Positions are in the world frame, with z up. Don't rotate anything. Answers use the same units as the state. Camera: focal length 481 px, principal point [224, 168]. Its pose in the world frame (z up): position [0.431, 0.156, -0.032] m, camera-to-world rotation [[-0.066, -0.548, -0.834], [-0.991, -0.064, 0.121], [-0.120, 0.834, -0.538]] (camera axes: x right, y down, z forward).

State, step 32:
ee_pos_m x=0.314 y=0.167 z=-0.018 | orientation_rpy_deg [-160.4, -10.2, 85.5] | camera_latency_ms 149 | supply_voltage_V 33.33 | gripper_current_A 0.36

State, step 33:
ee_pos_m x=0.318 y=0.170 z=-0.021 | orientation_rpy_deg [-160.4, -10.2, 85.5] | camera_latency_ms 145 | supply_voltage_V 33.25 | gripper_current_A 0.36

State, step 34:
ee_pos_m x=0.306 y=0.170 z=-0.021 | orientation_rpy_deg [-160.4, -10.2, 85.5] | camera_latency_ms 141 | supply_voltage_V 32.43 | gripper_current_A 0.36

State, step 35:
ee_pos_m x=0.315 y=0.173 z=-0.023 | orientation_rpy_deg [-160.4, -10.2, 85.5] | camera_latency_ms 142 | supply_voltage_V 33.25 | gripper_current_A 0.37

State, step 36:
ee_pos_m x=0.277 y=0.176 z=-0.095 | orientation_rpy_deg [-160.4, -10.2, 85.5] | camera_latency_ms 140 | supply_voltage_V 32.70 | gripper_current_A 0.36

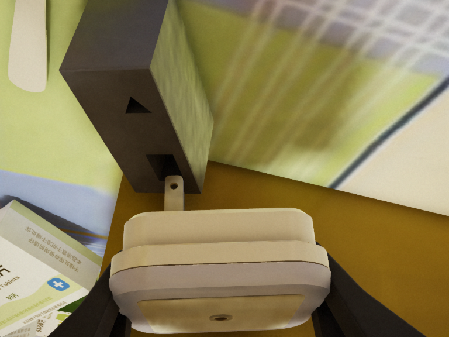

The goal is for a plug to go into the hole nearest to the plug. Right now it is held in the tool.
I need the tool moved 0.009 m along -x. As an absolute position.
x=0.268 y=0.176 z=-0.095
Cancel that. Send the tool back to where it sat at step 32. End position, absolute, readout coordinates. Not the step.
x=0.314 y=0.167 z=-0.018
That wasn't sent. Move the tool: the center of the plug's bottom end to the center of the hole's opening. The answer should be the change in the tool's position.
x=0.004 y=0.004 z=-0.004
